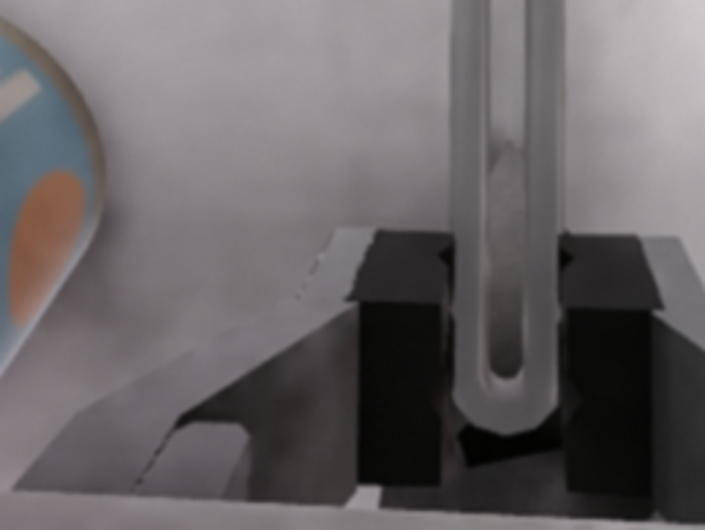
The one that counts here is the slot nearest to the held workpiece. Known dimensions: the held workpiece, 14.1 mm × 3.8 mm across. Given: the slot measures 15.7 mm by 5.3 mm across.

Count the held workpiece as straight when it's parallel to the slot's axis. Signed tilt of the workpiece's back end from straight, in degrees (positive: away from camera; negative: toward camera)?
+9°

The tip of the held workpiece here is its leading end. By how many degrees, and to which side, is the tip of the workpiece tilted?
19° to the left

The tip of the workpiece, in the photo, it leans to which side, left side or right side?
left

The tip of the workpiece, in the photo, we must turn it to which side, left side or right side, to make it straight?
right

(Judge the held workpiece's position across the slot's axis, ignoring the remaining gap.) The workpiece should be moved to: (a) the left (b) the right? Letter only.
b

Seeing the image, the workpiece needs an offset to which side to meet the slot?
The right

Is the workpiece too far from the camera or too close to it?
Too close to the camera, by 1.3 mm.
